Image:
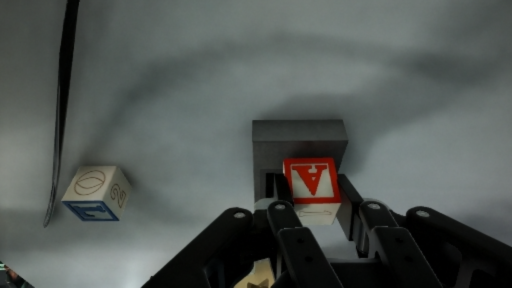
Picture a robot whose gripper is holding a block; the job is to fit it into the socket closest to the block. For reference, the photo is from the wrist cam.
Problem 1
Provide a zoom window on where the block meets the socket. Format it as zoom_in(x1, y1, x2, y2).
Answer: zoom_in(230, 60, 400, 230)
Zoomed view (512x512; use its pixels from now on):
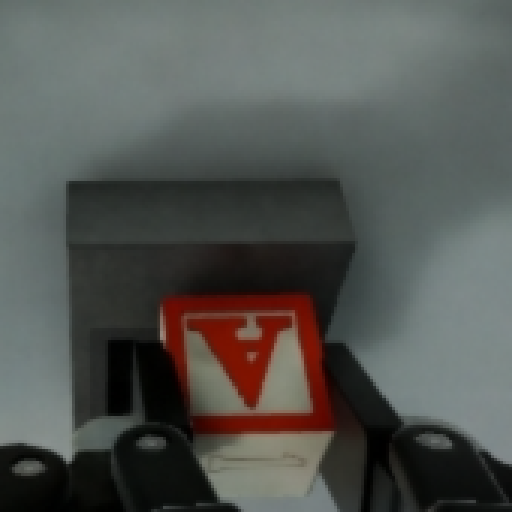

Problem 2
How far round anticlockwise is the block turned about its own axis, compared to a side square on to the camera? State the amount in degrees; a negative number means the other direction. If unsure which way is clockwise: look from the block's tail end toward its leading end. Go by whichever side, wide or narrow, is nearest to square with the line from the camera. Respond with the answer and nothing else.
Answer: -9

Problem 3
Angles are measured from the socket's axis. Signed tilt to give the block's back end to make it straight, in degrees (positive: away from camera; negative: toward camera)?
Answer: -5°

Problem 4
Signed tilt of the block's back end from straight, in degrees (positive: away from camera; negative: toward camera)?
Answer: +5°

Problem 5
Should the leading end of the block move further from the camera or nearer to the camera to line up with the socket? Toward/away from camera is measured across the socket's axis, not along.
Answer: Further

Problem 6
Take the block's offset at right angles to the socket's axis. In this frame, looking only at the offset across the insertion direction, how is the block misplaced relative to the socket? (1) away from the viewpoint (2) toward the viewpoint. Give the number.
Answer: 2
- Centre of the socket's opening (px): (183, 385)
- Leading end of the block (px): (229, 334)
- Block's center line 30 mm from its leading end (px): (246, 467)
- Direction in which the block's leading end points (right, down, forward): [0.00, -0.79, 0.62]
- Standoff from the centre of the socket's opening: 1.6 mm
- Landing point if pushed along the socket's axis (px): (228, 328)
